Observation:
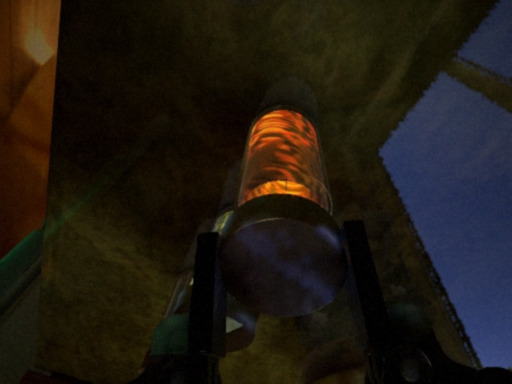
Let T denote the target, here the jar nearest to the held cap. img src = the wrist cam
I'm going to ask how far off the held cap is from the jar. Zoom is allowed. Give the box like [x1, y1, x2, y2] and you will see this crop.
[210, 160, 380, 330]
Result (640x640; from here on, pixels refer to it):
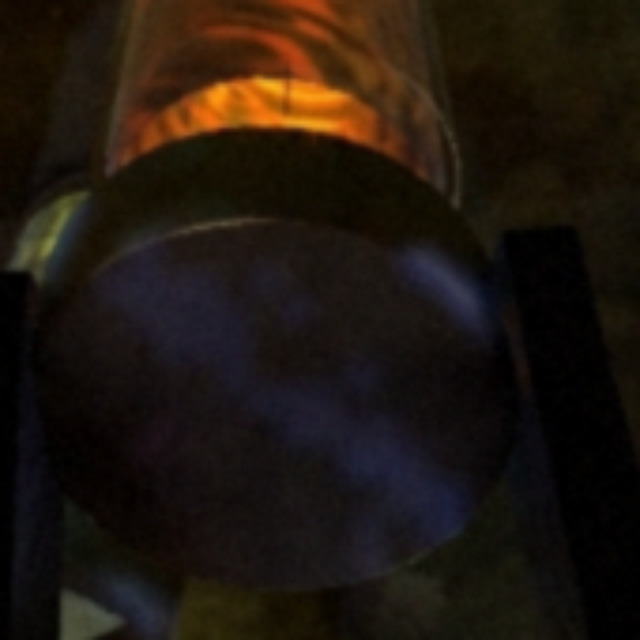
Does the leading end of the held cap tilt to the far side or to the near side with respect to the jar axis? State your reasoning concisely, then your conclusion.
If it were straight, the held cap would be seen about 44° from end-on
It's seen about 39° from end-on
Its rear end leans 44 - 39 = 5° to the near side, so its leading end points to the far side
Final answer: Far side
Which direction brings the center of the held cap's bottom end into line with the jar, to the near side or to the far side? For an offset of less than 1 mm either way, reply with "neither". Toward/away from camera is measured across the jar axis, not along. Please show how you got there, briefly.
Leading end at (266, 326), jar at (269, 267)
Gap along the axis ≈ 8.2 mm
Pushed straight on, it lands at (270, 272)
Its miss has a component of 4.4 px to the far side
Scale that way ≈ 7.23 px/mm
Offset = 4.4 / 7.23 = 0.6 mm
Final answer: neither
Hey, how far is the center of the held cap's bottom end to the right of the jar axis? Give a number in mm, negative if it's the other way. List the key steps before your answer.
Leading end at (266, 326), jar at (269, 267)
Gap along the axis ≈ 8.2 mm
Pushed straight on, it lands at (270, 272)
Its miss has a component of 0.9 px right
Scale that way ≈ 9.59 px/mm
Offset = 0.9 / 9.59 = 0.1 mm
Final answer: 0.1
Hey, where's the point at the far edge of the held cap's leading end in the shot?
(255, 494)
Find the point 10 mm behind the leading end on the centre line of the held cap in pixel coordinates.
(264, 396)
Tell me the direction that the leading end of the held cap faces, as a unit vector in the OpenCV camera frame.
[0.09, -0.48, 0.87]
